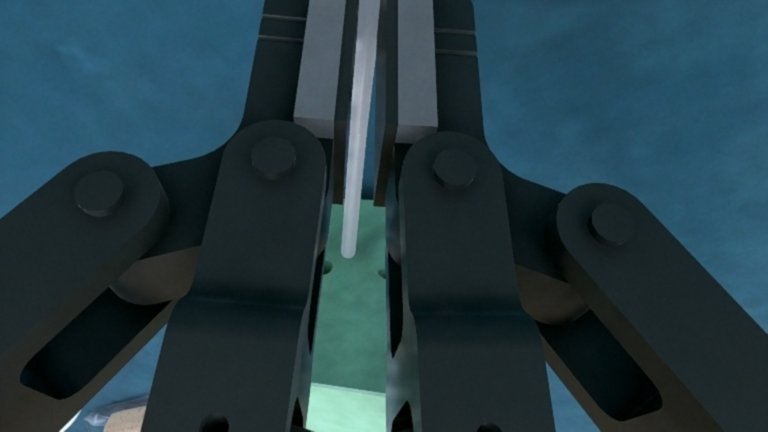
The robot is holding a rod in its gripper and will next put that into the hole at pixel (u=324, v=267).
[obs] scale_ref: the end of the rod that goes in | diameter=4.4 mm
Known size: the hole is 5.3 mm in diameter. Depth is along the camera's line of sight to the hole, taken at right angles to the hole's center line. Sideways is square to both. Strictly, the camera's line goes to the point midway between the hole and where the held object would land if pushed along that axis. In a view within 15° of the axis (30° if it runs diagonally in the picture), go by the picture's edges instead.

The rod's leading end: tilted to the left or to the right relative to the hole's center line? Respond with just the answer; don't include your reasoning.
left
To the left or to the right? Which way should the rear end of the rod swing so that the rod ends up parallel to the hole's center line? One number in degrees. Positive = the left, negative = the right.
11
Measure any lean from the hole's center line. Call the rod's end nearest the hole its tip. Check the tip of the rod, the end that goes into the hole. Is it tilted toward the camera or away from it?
Away from it
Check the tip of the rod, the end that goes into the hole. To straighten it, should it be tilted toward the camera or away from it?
Toward the camera
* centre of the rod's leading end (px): x=348, y=252
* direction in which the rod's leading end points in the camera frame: [-0.09, 0.53, 0.84]
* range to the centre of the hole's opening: 18.5 cm
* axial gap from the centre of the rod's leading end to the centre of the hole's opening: 4 mm
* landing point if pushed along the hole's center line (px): x=350, y=259
